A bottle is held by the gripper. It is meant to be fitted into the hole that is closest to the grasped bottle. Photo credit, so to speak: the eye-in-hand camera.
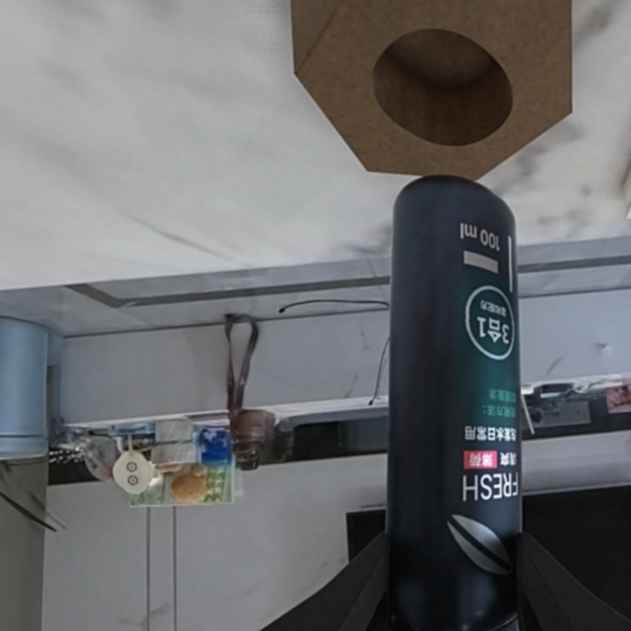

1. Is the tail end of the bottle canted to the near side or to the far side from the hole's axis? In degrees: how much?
Far side, 1°
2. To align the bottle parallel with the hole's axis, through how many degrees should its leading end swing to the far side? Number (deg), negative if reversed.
1
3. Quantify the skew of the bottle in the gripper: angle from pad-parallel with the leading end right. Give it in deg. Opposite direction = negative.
-1
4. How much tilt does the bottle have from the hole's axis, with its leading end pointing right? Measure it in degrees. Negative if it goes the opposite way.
5
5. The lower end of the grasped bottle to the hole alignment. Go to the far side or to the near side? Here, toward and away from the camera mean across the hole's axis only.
Near side
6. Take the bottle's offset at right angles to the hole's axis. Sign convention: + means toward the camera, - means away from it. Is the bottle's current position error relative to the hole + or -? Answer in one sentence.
The error is -.
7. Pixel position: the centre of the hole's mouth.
(445, 96)
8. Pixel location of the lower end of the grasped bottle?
(456, 206)
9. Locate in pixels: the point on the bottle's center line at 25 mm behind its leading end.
(456, 289)
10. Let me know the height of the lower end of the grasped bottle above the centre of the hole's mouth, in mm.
30.9 mm
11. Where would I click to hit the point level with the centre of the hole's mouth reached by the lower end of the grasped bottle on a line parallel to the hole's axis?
(446, 111)
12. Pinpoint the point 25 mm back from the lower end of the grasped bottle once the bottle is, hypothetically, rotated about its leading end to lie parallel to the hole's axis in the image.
(464, 288)
